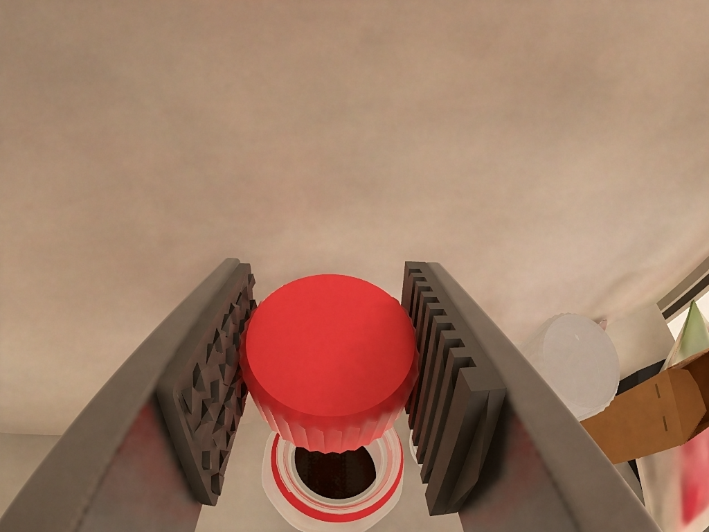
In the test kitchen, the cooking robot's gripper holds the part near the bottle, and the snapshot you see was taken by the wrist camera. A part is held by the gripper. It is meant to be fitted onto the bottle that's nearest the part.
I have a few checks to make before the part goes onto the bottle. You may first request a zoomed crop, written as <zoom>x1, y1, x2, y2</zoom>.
<zoom>150, 172, 510, 532</zoom>
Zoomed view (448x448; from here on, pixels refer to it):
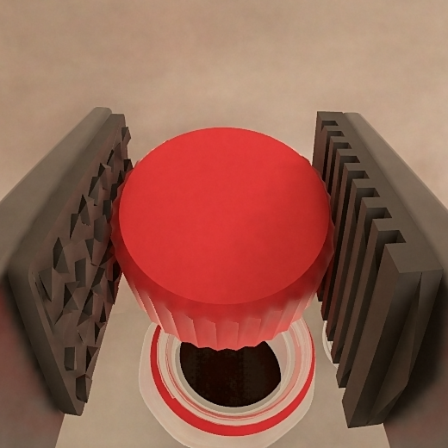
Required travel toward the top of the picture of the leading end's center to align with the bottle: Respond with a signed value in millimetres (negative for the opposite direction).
-13.8
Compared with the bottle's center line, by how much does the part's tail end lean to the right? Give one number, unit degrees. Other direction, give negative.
-0.9
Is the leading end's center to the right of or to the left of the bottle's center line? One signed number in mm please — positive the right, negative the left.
-2.3
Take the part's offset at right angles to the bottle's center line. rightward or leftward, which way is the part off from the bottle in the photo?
leftward
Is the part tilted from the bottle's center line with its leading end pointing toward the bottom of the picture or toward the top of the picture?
Down
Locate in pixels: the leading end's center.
(224, 260)
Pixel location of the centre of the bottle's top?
(235, 350)
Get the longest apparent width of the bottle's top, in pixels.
154 px
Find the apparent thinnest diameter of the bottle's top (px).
144 px
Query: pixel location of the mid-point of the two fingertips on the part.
(225, 179)
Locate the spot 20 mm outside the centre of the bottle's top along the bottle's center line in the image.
(241, 336)
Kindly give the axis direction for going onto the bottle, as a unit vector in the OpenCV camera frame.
[-0.07, 0.57, 0.82]
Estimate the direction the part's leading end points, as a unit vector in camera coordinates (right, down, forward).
[-0.06, 0.70, 0.71]
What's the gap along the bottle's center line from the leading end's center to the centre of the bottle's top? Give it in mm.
Can't tell exactly when looking along the axis: roughly 2 to 13 mm. A side view would help.
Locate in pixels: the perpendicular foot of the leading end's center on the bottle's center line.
(237, 346)
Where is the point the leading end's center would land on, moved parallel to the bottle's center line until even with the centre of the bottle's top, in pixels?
(223, 271)
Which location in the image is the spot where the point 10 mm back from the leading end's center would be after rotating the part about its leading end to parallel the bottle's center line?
(224, 239)
